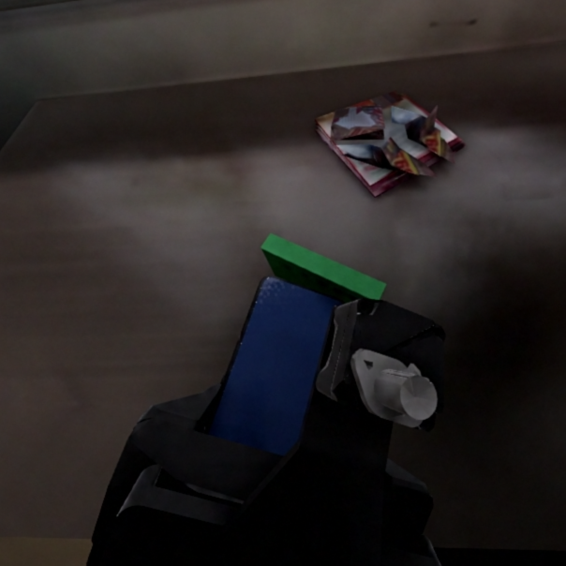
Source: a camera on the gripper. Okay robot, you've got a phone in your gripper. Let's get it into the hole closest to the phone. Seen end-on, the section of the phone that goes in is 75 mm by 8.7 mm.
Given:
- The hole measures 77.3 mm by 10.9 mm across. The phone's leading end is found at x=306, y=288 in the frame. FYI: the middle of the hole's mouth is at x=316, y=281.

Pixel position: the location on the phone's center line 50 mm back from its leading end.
x=290, y=349
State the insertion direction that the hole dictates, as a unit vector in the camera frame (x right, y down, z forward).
[0.48, -0.79, 0.38]
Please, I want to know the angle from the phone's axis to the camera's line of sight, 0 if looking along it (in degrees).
65°
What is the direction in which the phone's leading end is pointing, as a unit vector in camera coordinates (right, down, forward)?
[0.24, -0.81, 0.54]
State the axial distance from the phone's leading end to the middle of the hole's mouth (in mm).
11.8 mm
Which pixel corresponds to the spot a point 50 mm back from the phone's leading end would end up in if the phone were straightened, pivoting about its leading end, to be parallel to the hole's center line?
x=274, y=344
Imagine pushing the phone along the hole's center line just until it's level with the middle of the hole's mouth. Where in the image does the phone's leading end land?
x=313, y=276
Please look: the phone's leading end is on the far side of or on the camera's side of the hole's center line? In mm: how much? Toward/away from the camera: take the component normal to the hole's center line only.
Hard to tell from this view: probably between 11.0 mm to the camera's side and 2.0 mm to the far side. A closer look or another angle would help.
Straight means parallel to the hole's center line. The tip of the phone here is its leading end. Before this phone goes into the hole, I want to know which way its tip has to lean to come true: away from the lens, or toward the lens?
Toward the lens
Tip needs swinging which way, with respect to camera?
Toward the camera.
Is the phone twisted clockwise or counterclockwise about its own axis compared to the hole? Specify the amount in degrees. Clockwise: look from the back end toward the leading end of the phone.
clockwise, 20°
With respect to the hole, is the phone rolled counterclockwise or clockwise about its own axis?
clockwise
